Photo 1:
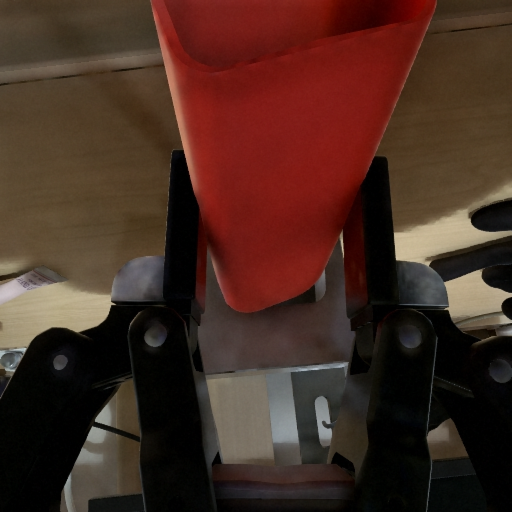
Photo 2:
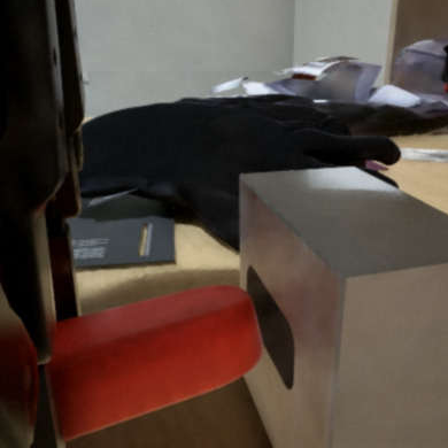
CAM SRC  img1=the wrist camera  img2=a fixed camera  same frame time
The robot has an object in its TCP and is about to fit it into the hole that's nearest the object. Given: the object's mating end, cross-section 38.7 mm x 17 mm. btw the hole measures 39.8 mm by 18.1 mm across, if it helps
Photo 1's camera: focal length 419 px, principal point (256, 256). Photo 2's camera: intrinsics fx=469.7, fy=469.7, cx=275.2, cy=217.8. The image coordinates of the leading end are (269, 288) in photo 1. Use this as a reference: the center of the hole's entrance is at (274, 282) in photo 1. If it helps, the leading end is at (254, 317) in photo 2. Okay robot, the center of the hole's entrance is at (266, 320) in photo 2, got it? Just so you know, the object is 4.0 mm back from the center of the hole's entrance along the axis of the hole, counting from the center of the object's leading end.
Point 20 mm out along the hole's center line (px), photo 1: (276, 267)
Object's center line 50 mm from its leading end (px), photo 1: (277, 214)
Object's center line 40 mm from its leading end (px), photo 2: (89, 365)
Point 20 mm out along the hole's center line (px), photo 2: (189, 333)
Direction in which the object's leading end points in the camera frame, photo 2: [0.95, -0.23, 0.22]
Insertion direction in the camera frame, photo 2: [0.95, -0.09, 0.31]
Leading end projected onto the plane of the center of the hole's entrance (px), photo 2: (270, 315)
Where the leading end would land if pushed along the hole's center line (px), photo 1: (269, 291)
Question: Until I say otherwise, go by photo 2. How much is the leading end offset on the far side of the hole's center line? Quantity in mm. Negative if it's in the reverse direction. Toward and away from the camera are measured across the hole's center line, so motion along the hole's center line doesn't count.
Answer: -3.8
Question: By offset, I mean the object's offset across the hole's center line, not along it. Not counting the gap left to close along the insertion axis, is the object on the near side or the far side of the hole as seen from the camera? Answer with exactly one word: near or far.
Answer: near
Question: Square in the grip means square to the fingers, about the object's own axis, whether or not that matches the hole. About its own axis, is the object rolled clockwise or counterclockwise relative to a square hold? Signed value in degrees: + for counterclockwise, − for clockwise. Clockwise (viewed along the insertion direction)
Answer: 22
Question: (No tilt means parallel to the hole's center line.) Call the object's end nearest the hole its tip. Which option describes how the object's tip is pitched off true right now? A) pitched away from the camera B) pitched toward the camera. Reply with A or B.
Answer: B
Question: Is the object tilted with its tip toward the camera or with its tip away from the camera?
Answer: It's tilted 7° with its tip toward the camera.
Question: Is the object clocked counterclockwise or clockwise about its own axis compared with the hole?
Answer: Counterclockwise
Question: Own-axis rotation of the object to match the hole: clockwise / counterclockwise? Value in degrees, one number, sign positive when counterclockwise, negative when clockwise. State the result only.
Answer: -17
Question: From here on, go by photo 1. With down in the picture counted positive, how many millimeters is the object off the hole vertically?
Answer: 3.2 mm
